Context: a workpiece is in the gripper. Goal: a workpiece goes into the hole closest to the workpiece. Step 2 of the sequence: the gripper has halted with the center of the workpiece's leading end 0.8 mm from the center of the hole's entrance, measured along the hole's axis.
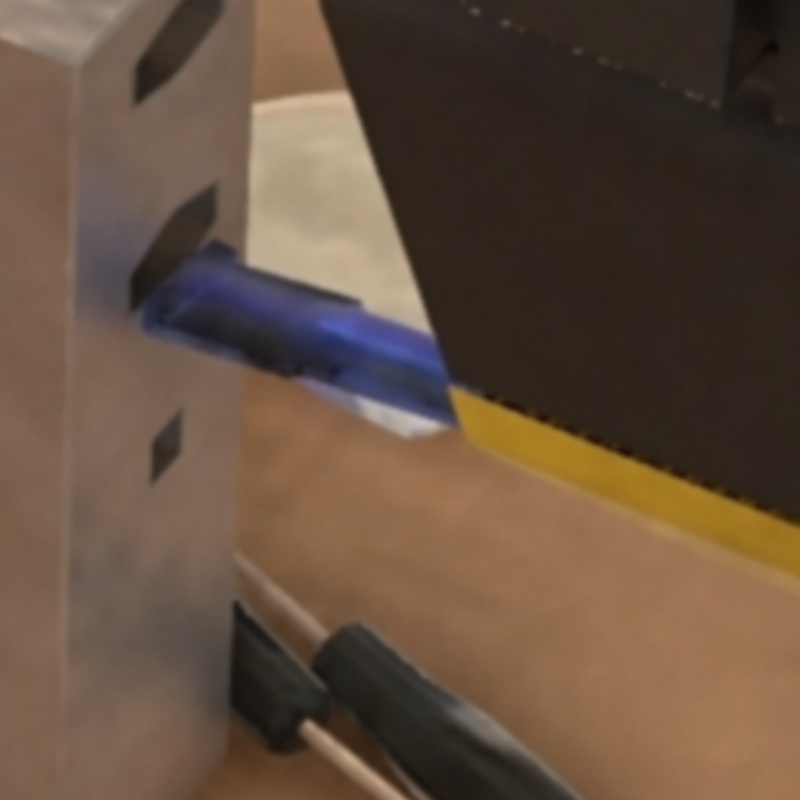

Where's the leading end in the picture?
(175, 284)

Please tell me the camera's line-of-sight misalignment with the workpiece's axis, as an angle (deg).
66 deg

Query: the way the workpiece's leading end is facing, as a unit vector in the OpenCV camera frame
[-0.86, -0.28, 0.42]

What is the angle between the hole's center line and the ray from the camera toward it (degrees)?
68 deg

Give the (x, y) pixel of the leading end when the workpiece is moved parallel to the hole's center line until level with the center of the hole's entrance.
(166, 280)

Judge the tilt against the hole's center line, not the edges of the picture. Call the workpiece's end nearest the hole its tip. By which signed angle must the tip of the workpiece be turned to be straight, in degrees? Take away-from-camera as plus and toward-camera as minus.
-2°

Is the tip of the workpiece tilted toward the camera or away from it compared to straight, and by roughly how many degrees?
Away from the camera, 2°

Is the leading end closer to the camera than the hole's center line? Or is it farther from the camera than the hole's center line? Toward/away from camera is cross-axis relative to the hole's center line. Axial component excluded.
farther

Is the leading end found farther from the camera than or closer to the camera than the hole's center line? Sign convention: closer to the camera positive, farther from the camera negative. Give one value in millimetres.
-1.5

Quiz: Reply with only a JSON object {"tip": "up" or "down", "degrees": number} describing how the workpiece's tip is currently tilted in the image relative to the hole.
{"tip": "down", "degrees": 2}

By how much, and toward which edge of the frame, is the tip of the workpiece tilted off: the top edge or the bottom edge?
2° toward the bottom edge

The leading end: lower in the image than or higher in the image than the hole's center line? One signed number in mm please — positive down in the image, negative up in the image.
2.7

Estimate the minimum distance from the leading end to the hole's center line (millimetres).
3.0 mm
